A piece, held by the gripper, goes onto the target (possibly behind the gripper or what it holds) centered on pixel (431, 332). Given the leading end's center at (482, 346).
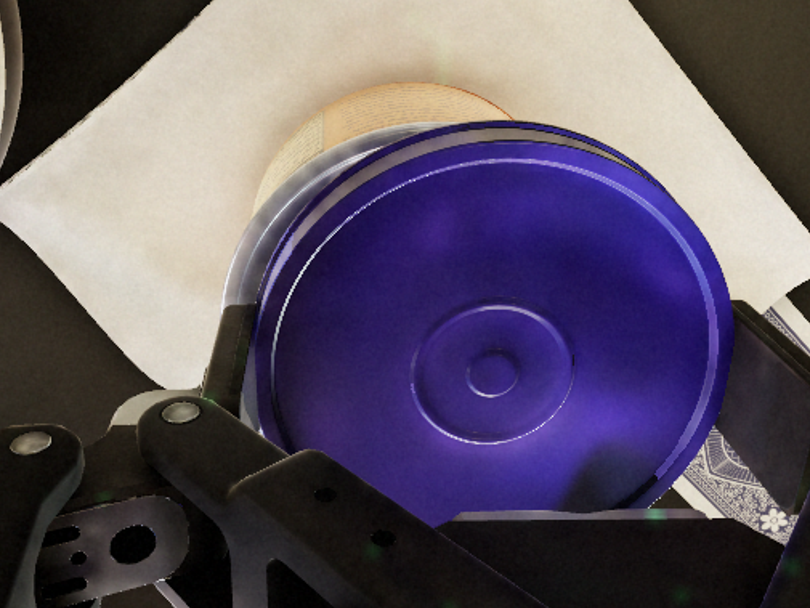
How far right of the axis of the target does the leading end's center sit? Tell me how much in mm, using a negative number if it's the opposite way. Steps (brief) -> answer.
Leading end at (482, 346), target at (431, 332)
Gap along the axis ≈ 12.5 mm
Pushed straight on, it lands at (471, 318)
Its miss has a component of 43.0 px right
Scale that way ≈ 4.88 px/mm
Offset = 43.0 / 4.88 = 8.8 mm
So: 8.8

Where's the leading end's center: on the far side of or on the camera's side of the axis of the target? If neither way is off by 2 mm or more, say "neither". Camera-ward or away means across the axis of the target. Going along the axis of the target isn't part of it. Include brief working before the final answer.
Leading end at (482, 346), target at (431, 332)
Gap along the axis ≈ 12.5 mm
Pushed straight on, it lands at (471, 318)
Its miss has a component of 2.1 px towards the camera
Scale that way ≈ 4.36 px/mm
Offset = 2.1 / 4.36 = 0.5 mm
So: neither
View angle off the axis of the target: 27°
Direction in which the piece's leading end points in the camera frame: [-0.03, -0.36, 0.93]
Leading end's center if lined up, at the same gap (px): (438, 361)
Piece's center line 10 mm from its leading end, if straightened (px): (491, 372)
